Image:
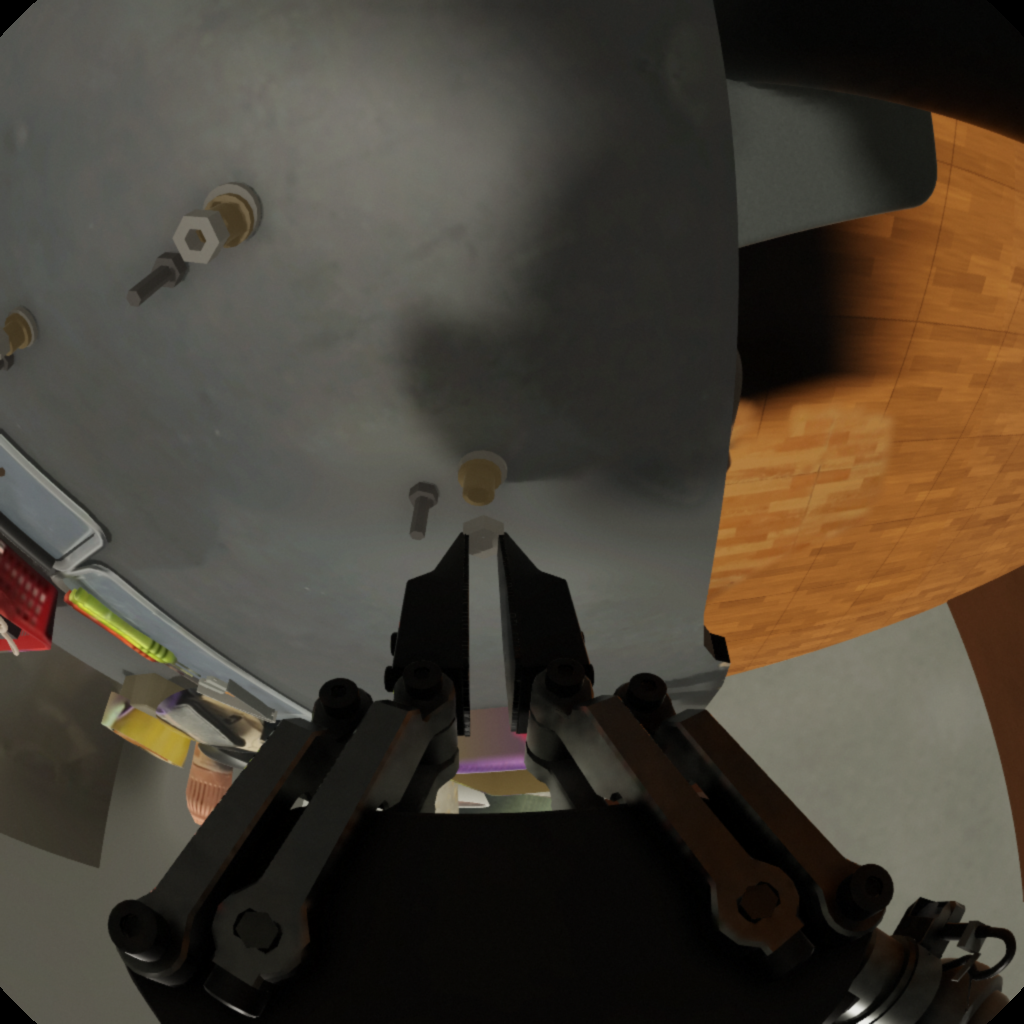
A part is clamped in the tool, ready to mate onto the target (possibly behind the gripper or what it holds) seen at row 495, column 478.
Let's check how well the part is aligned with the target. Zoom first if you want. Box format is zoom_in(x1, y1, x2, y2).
zoom_in(430, 460, 530, 560)
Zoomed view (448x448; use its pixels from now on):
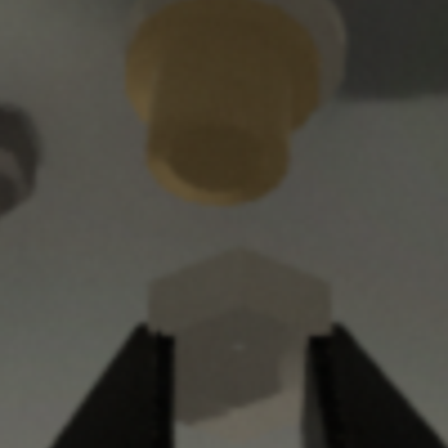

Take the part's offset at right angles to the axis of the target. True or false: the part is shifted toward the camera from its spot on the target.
True

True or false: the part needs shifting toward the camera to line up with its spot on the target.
False

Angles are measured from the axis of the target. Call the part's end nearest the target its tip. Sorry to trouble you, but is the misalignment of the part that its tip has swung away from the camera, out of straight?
Yes

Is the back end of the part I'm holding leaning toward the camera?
Yes.

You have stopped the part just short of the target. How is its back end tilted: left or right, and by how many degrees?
Right, 3°
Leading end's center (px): (238, 317)
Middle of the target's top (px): (217, 158)
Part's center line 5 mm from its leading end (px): (239, 377)
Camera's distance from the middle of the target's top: 14.8 cm
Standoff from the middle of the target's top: 15 mm
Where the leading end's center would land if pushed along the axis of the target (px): (247, 142)
